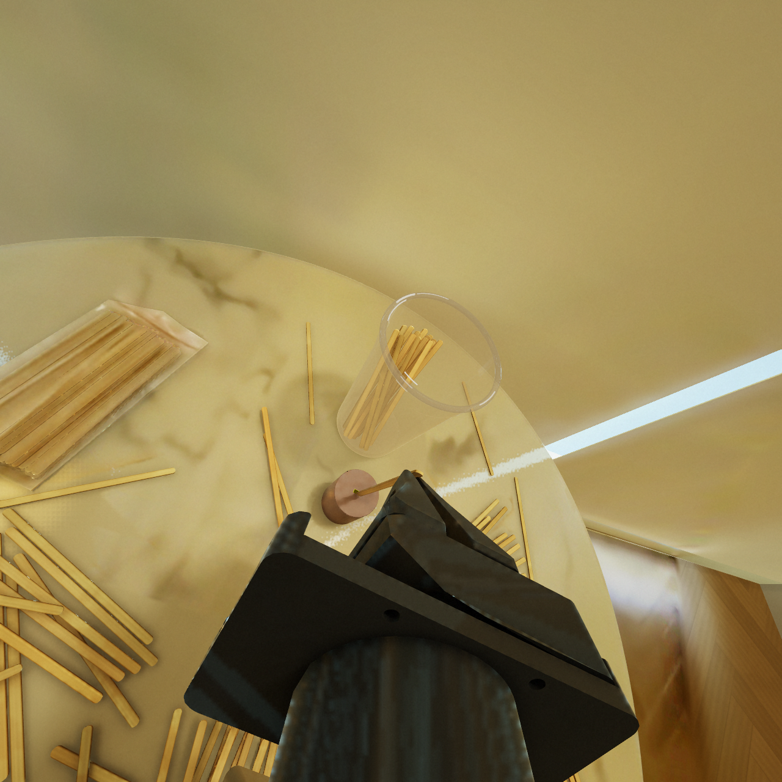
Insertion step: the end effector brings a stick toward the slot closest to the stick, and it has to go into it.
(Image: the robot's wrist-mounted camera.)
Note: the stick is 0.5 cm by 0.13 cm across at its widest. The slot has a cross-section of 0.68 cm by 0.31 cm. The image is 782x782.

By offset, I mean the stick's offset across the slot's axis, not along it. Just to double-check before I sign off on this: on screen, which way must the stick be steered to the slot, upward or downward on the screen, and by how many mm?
Upward, 1.8 mm
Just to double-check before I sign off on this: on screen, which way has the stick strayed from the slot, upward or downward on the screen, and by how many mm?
Downward, 1.8 mm
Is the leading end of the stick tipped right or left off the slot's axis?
right
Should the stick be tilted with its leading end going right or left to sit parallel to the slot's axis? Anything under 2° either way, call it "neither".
left
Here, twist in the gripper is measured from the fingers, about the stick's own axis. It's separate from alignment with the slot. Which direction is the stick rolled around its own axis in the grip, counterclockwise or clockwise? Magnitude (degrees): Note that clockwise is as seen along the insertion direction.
Unclear from this view: somewhere between 6° clockwise and 37° counterclockwise. A closer look or another angle would help.
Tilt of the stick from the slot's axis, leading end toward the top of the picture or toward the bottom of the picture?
up
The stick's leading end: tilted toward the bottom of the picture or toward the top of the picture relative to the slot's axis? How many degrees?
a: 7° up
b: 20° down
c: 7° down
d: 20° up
a
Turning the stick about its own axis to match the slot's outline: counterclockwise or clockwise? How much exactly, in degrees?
Can't tell exactly from this view: probably between 29° clockwise and 13° counterclockwise. I'd look again from closer, or from another side.
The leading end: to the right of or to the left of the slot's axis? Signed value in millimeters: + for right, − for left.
0.7
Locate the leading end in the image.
(358, 494)
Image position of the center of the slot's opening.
(357, 492)
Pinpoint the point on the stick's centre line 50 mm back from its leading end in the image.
(374, 488)
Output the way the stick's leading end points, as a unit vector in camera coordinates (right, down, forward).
[-0.32, 0.36, 0.87]
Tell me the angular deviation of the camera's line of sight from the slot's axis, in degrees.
22°
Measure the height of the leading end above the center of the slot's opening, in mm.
0.3 mm
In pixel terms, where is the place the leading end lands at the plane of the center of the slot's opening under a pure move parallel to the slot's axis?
(358, 494)
